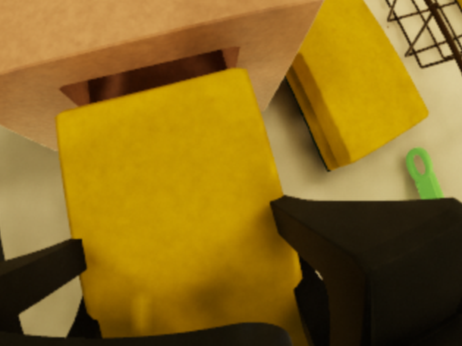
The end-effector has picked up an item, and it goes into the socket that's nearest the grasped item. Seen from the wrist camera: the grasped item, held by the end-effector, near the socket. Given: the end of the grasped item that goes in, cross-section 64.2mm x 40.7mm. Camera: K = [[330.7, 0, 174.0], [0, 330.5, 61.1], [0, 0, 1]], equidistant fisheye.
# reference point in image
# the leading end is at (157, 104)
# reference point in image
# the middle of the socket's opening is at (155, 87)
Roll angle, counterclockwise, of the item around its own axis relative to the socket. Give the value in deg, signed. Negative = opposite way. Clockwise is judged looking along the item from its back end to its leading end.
5

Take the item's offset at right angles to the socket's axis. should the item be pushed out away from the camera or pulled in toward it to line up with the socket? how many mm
pushed out away from the camera, 6 mm

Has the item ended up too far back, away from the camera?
No

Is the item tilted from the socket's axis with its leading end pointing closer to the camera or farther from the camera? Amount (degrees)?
closer, 1°

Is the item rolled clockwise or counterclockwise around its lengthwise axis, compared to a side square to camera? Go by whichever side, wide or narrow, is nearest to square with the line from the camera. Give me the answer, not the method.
counterclockwise
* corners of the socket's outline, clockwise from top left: (56, 87), (240, 44), (231, 87), (92, 118)
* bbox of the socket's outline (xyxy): [56, 44, 240, 118]
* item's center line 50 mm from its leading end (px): (187, 242)
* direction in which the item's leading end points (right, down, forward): [-0.21, -0.89, 0.41]
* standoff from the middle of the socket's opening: 9 mm
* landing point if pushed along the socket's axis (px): (153, 82)
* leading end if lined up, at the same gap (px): (159, 109)
